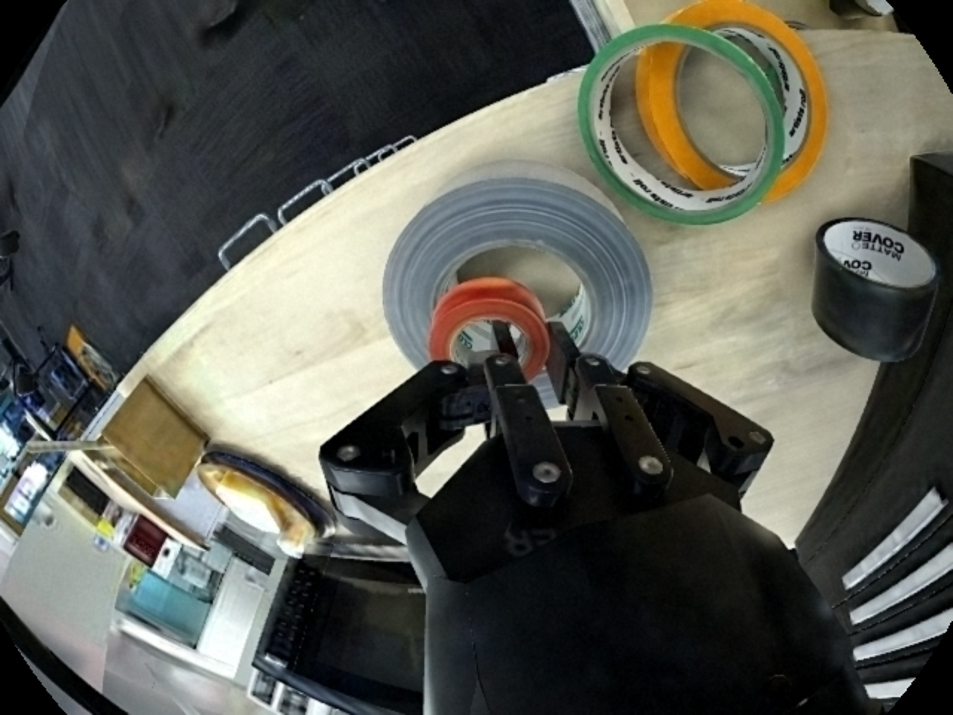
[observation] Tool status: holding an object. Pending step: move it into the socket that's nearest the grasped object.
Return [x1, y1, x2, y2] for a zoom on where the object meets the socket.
[370, 110, 720, 460]
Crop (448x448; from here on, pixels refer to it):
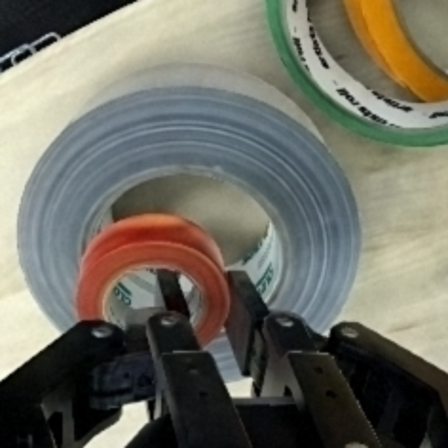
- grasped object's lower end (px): (152, 277)
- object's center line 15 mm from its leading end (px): (154, 301)
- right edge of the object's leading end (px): (222, 281)
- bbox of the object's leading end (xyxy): [80, 213, 223, 332]
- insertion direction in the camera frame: [0.13, -0.64, 0.75]
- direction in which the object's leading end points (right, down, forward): [-0.02, -0.63, 0.78]
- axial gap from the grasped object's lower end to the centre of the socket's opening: 10.6 mm
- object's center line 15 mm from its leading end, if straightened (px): (147, 302)
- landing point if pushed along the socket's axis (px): (155, 261)
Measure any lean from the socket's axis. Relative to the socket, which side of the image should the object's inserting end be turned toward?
Right
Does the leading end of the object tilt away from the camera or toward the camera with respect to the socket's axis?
away
